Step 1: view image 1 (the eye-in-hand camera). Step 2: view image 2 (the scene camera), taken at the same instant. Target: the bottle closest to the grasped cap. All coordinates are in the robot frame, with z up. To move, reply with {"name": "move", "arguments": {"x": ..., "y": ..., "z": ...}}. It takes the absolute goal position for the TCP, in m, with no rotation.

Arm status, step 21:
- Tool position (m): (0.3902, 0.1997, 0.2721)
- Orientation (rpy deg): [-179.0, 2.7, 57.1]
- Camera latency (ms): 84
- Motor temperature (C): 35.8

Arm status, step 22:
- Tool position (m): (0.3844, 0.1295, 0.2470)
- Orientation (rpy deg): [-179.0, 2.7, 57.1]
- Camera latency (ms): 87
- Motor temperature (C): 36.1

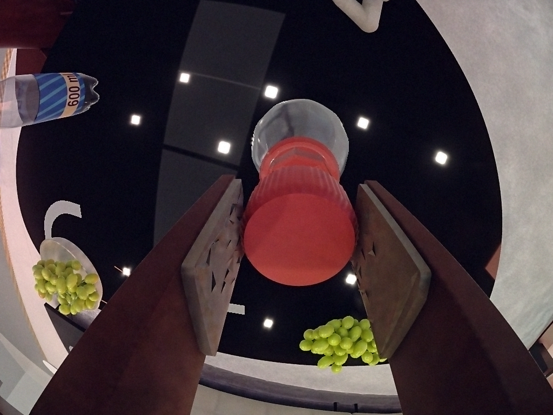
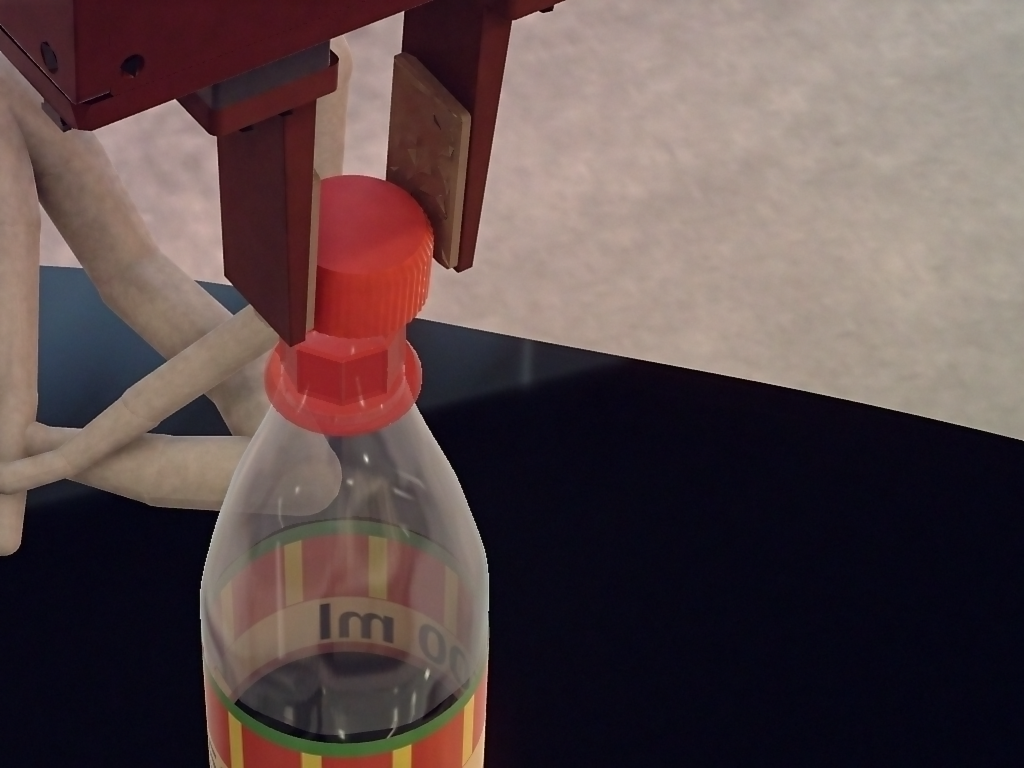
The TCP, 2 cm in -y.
{"name": "move", "arguments": {"x": 0.3844, "y": 0.1095, "z": 0.2470}}

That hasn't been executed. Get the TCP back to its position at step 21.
{"name": "move", "arguments": {"x": 0.3902, "y": 0.1997, "z": 0.2721}}
